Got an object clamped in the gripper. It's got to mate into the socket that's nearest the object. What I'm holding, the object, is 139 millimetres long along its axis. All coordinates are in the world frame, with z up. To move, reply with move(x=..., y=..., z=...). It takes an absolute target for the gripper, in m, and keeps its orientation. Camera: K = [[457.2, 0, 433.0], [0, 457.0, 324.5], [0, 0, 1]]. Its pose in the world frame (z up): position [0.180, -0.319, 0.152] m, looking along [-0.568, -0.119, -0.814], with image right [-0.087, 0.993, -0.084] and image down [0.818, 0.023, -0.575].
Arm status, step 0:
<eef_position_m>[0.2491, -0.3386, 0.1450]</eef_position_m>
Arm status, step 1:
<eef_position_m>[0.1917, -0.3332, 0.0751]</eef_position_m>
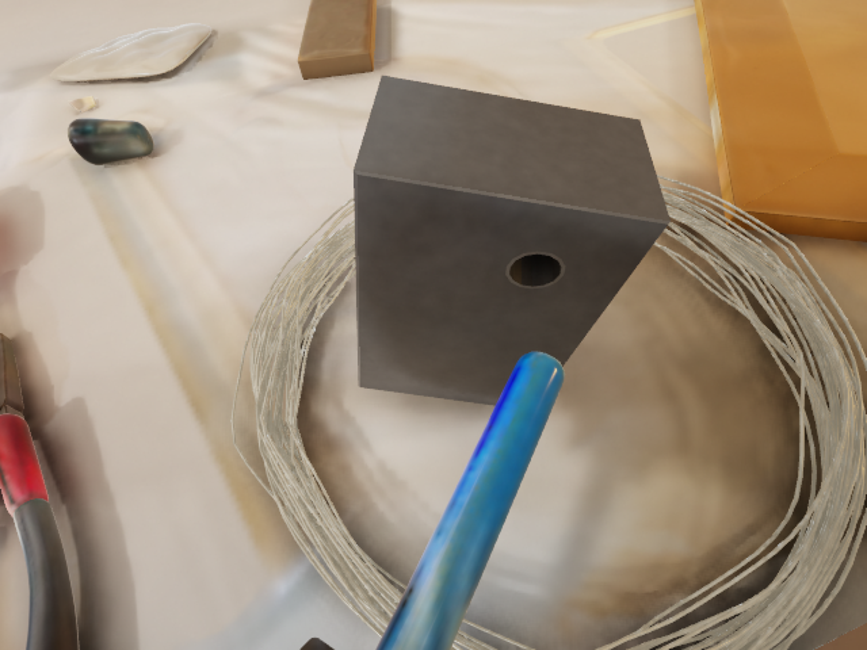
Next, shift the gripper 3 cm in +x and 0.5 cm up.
move(x=0.2217, y=-0.3332, z=0.0801)

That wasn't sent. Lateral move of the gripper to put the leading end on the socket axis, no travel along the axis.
move(x=0.1917, y=-0.3339, z=0.0721)
